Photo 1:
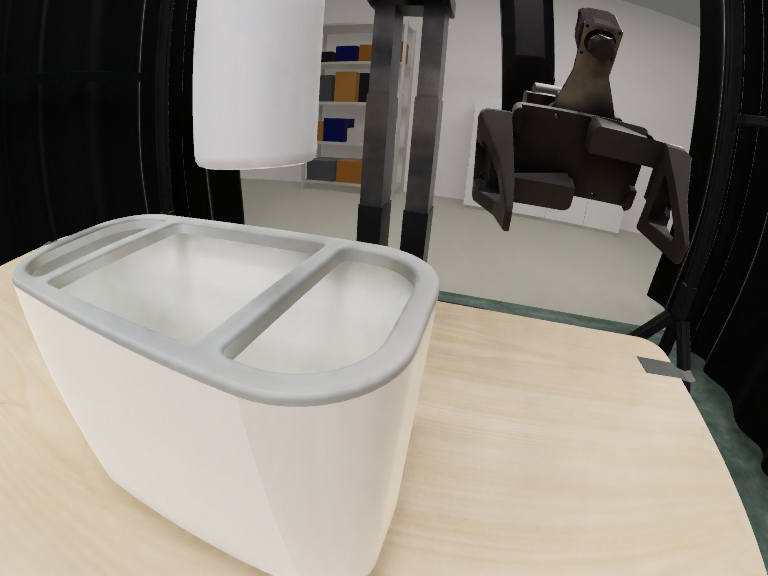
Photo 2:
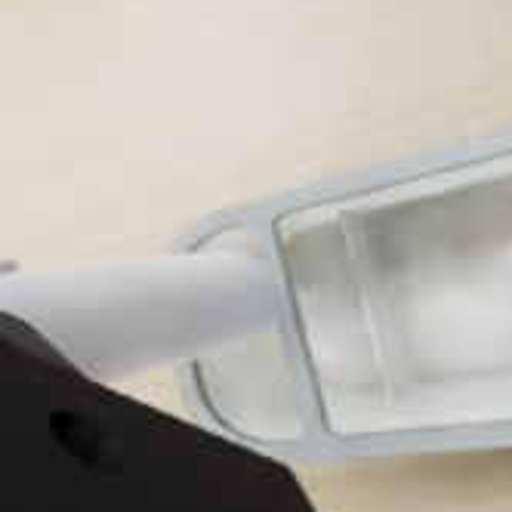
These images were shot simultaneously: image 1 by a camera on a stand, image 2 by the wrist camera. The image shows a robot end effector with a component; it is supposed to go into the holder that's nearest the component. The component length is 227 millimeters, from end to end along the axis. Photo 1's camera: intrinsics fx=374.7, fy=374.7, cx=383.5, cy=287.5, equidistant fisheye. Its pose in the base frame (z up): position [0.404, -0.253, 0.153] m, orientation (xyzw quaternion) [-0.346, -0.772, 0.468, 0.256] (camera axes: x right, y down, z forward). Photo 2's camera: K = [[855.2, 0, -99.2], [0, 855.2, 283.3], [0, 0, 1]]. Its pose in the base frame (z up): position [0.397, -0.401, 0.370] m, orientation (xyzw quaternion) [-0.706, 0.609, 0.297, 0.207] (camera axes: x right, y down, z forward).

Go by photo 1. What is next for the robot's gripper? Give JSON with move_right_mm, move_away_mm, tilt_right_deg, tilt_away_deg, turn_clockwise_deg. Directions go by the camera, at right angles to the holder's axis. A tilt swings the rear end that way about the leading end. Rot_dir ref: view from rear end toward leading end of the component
{"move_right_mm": 20.0, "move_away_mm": 3.2, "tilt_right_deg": 1, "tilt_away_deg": 0, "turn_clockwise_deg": 0}
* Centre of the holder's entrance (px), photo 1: (347, 294)
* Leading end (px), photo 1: (255, 162)
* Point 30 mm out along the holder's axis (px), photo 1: (352, 167)
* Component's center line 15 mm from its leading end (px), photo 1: (256, 88)
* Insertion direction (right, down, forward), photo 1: [-0.07, 0.90, 0.43]
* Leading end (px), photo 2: (232, 297)
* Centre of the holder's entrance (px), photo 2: (230, 339)
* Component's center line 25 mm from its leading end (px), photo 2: (193, 304)
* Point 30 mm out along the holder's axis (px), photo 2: (189, 351)
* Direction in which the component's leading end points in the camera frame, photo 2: [0.67, -0.06, 0.74]
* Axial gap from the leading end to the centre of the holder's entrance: 31.6 mm
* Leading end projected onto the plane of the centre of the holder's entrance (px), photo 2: (274, 288)
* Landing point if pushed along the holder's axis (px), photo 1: (262, 302)
